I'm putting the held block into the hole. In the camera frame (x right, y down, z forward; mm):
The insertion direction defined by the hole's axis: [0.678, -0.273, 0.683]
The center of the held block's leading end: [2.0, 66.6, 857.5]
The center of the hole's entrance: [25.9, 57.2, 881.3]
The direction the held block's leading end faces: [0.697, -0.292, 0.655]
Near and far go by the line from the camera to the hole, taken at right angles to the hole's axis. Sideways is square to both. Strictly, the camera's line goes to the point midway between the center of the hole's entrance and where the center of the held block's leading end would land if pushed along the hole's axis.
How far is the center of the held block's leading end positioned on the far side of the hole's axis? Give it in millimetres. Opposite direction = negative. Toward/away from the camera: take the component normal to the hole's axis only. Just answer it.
0.1
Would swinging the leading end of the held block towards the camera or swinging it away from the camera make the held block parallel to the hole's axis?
Away
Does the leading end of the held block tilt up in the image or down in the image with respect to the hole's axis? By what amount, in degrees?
0°
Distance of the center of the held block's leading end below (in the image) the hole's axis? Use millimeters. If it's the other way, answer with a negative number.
-0.2
